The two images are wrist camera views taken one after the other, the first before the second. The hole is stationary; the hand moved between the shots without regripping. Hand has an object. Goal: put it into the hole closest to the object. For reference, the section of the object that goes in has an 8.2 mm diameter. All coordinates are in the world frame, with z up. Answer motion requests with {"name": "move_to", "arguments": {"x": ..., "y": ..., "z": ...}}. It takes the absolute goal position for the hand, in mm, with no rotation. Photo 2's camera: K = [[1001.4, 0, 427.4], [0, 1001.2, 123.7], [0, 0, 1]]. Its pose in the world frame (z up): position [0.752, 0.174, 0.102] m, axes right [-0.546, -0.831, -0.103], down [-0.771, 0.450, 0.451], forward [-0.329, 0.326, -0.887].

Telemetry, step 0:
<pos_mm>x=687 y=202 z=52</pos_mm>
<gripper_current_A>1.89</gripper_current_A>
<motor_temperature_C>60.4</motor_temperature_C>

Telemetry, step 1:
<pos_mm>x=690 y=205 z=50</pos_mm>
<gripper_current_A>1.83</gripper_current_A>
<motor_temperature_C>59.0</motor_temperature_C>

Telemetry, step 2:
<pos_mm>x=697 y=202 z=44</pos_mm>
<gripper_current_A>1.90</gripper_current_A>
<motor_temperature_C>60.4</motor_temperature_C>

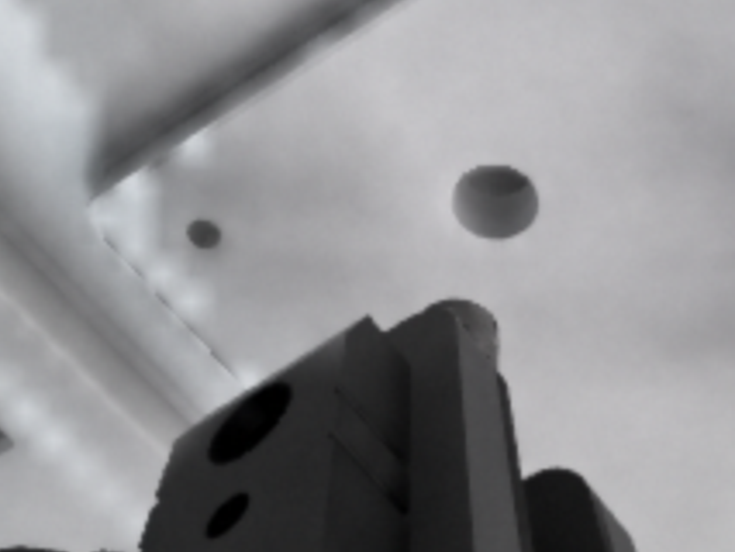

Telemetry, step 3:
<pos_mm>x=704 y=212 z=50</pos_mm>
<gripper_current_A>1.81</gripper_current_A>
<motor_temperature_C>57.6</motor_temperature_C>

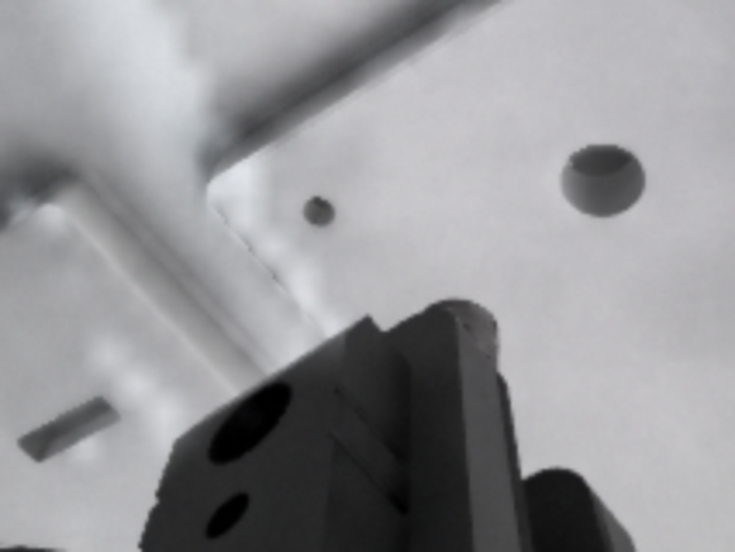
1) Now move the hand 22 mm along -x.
{"name": "move_to", "arguments": {"x": 682, "y": 212, "z": 50}}
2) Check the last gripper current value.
1.81 A
